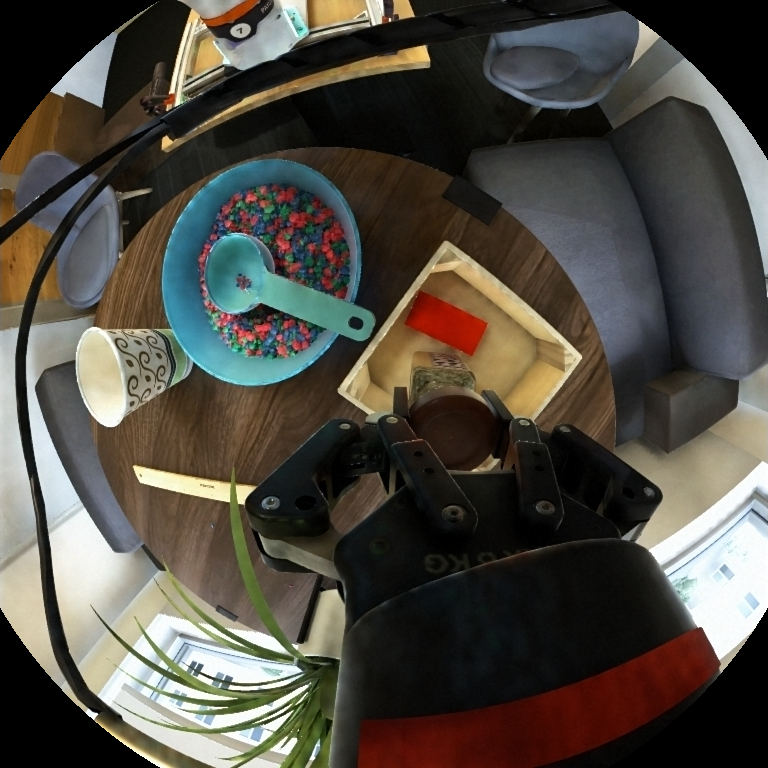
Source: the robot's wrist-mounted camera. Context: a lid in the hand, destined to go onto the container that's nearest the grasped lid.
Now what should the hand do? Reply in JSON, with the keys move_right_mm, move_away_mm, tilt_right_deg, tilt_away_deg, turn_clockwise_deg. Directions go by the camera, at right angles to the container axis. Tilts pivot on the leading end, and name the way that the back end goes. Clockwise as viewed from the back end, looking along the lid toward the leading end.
{"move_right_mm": -0.5, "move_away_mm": 2.0, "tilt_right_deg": 0, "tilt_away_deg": -7, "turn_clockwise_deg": 0}
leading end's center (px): (448, 428)
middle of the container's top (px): (444, 416)
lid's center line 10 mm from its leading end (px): (451, 438)
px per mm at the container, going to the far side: 1.7
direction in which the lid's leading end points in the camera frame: [0.06, -0.36, 0.93]
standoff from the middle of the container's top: 22 mm
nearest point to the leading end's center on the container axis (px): (448, 431)
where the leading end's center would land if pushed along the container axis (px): (444, 413)
